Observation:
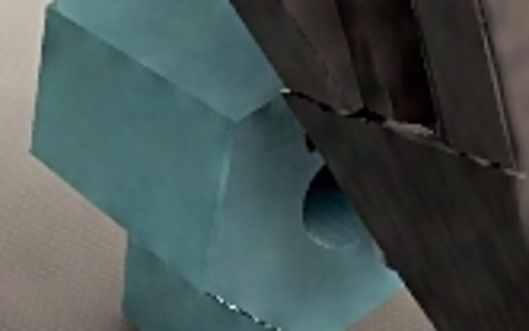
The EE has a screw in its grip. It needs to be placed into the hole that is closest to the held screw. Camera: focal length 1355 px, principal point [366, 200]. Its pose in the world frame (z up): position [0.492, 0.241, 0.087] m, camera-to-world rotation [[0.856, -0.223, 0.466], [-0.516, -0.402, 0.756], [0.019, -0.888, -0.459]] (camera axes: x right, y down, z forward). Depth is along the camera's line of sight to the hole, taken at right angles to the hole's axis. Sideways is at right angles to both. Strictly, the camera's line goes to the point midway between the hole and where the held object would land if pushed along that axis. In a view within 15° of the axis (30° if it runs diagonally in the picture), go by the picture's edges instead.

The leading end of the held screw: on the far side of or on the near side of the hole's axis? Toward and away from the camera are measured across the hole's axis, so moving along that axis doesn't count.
far side

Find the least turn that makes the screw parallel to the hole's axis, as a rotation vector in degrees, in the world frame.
[3, 0, 1]

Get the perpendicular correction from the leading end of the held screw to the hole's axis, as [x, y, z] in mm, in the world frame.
[-1.7, -0.2, 1.4]

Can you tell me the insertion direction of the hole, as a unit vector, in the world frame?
[-0.11, 0.99, 0.00]

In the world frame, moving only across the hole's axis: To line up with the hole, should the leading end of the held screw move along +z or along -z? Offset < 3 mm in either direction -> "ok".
ok

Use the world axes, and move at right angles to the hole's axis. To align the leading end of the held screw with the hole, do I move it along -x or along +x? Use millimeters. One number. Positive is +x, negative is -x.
-1.7

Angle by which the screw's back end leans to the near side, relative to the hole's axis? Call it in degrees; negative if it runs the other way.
3

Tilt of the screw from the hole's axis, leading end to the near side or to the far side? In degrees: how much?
3 degrees to the far side
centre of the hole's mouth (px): [346, 198]
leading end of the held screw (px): [393, 227]
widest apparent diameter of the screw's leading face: 75 px
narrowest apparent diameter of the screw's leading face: 54 px
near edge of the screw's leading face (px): [370, 212]
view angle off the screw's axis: 45 degrees

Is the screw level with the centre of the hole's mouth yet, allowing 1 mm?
no
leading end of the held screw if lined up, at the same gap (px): [379, 219]
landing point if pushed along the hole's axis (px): [360, 206]
